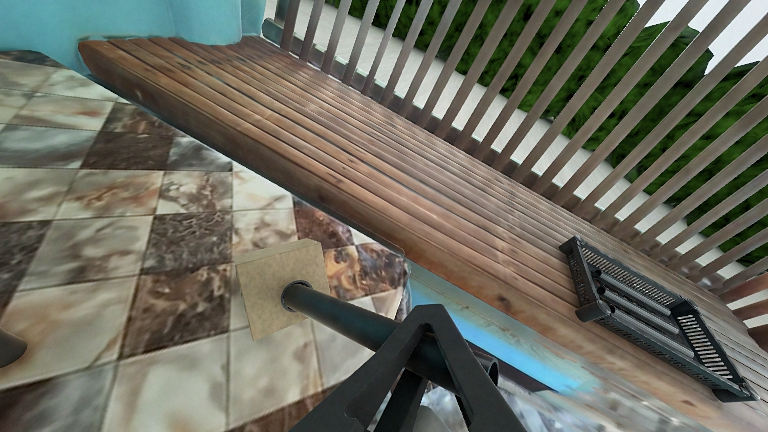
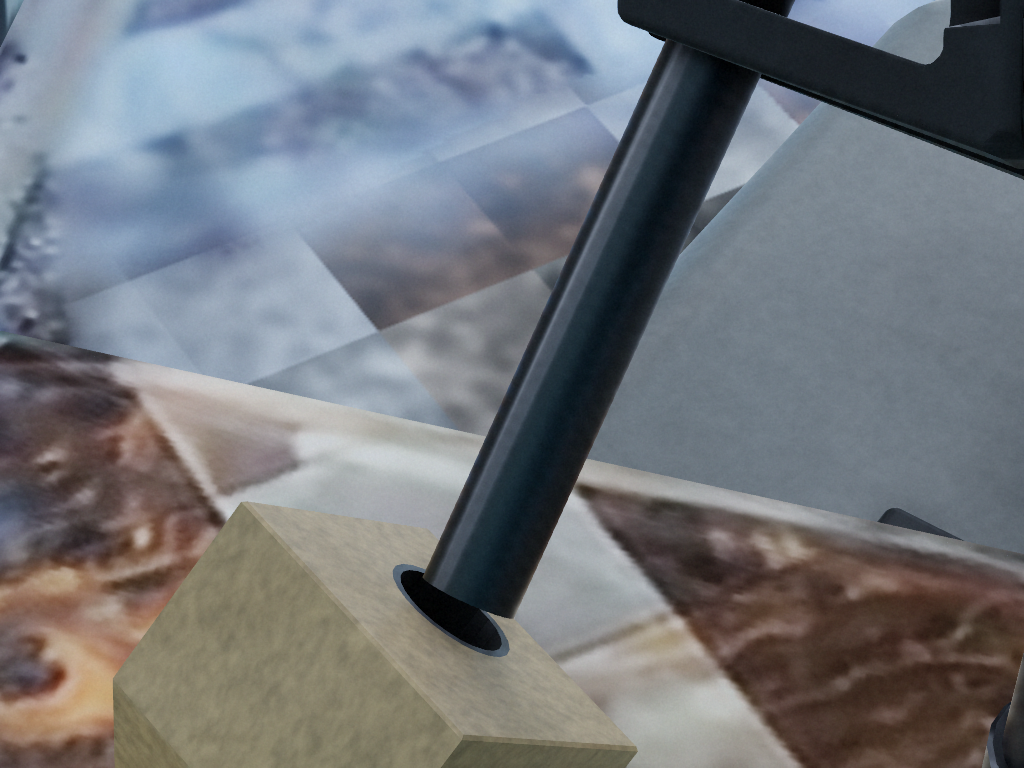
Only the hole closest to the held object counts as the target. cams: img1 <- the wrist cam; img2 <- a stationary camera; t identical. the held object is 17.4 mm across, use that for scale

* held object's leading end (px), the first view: (294, 295)
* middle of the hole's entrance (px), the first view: (297, 296)
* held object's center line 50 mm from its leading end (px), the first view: (336, 314)
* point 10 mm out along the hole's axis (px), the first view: (301, 300)
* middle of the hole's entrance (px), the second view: (451, 610)
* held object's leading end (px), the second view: (468, 597)
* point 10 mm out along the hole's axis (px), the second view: (483, 566)
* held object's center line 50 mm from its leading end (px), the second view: (586, 336)
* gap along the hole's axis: 5 mm
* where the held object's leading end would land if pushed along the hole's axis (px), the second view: (451, 619)
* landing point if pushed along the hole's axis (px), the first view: (293, 293)
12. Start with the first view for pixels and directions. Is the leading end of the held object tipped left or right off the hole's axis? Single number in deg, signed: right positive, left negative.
-16
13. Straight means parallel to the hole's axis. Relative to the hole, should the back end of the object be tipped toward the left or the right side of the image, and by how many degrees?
Toward the left side, 16 degrees
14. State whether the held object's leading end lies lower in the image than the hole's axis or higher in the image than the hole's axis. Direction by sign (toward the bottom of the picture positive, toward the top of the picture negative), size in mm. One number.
-3
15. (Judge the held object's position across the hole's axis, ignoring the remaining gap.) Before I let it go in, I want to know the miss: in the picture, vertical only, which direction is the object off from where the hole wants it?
Up
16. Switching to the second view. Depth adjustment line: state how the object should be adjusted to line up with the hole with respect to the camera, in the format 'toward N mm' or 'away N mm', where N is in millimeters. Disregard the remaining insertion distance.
away 4 mm
